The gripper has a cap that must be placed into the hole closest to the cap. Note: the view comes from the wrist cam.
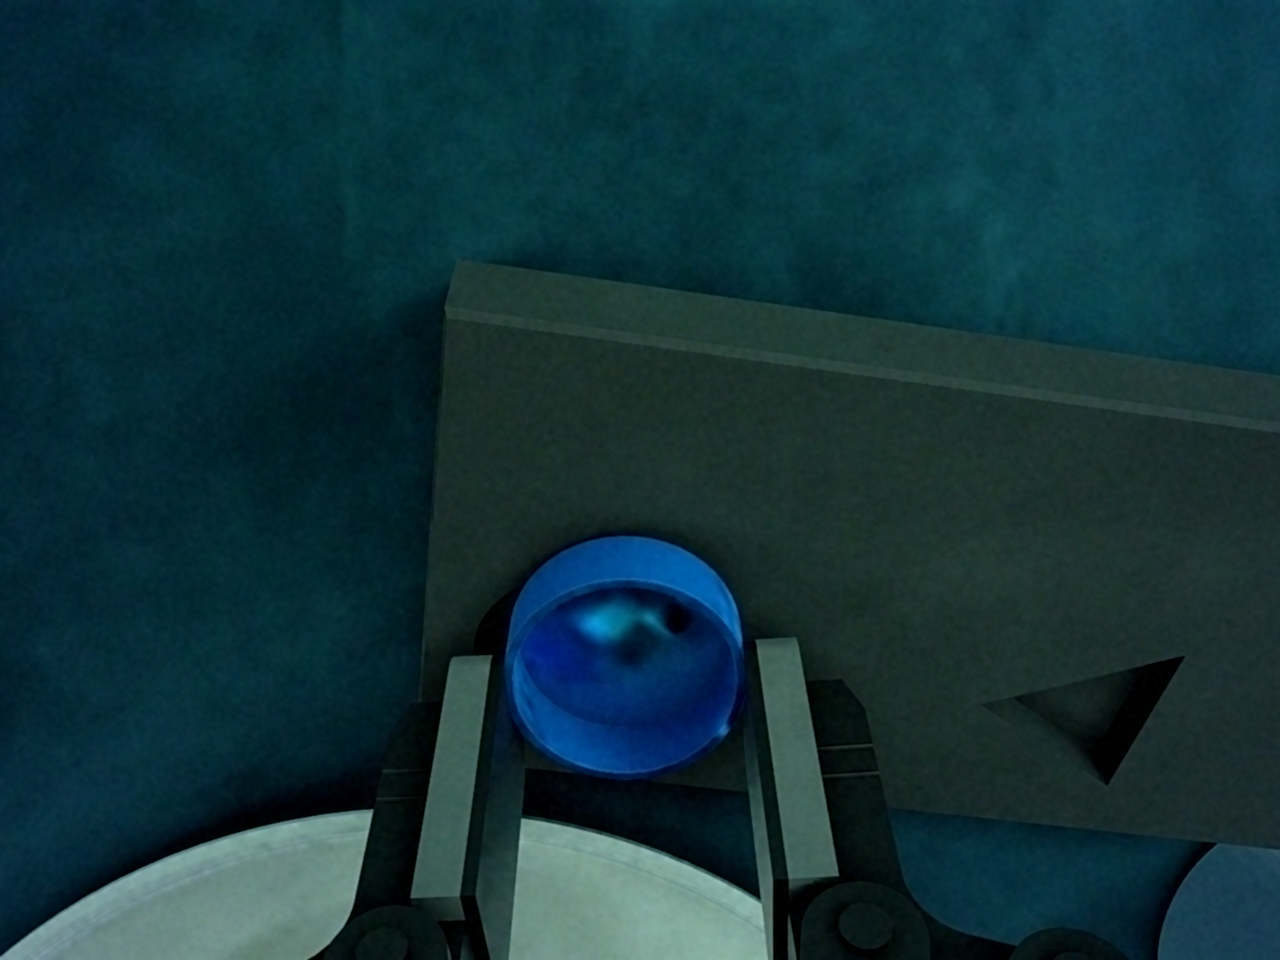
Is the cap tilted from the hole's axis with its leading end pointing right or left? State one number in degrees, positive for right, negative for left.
-1

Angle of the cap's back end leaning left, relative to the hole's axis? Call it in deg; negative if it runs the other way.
-1

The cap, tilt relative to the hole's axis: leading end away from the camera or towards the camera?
away

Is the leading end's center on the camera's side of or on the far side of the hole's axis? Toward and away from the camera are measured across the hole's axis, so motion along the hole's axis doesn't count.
camera's side

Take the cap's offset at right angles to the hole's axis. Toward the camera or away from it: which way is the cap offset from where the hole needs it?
Toward
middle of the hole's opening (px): [591, 659]
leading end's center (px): [625, 635]
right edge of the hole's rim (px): [709, 664]
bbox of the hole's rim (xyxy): [473, 571, 708, 737]
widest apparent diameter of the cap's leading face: 230 px
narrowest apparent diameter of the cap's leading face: 193 px
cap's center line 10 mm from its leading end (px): [625, 680]
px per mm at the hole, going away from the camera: 5.0
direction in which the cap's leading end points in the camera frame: [-0.01, -0.44, 0.90]
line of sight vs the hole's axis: 46 degrees
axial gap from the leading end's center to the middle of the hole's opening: 5 mm
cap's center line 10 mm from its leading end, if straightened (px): [623, 693]
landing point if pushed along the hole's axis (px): [626, 607]
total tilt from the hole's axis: 12 degrees
